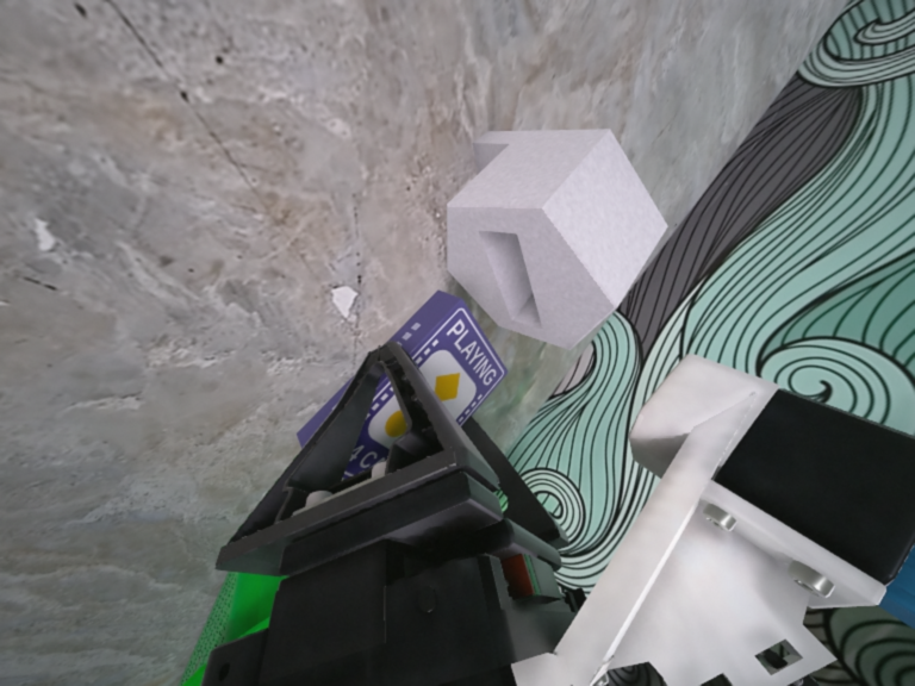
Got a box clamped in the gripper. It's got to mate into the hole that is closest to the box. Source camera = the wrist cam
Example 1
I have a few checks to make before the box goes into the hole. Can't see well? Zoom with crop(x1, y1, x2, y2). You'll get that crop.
crop(240, 170, 620, 550)
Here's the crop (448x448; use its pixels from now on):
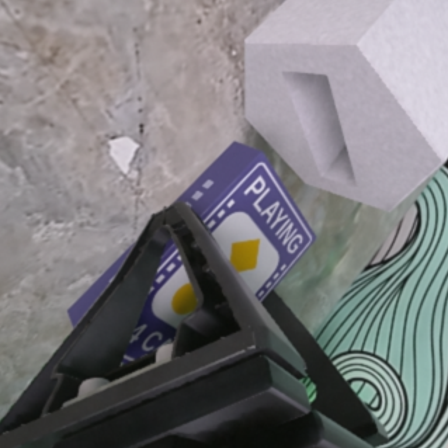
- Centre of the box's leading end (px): (279, 192)
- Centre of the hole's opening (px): (323, 135)
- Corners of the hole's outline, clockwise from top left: (281, 70), (327, 74), (357, 188), (320, 176)
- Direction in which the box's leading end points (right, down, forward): [0.66, -0.72, 0.22]
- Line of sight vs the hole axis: 57 degrees
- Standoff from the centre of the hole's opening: 28 mm
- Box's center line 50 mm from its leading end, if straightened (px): (207, 282)
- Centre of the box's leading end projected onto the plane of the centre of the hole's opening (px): (313, 150)
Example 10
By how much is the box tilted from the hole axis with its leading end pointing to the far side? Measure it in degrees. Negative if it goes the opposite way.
-5
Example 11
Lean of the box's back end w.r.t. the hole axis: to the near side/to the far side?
Far side
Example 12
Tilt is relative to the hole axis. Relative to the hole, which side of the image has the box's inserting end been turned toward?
Right
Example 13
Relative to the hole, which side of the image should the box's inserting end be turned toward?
Left
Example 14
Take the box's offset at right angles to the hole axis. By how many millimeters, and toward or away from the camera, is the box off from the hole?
15 mm away from the camera.
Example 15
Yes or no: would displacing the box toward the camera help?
Yes
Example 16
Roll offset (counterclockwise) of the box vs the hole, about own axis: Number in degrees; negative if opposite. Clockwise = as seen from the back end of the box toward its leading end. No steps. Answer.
5
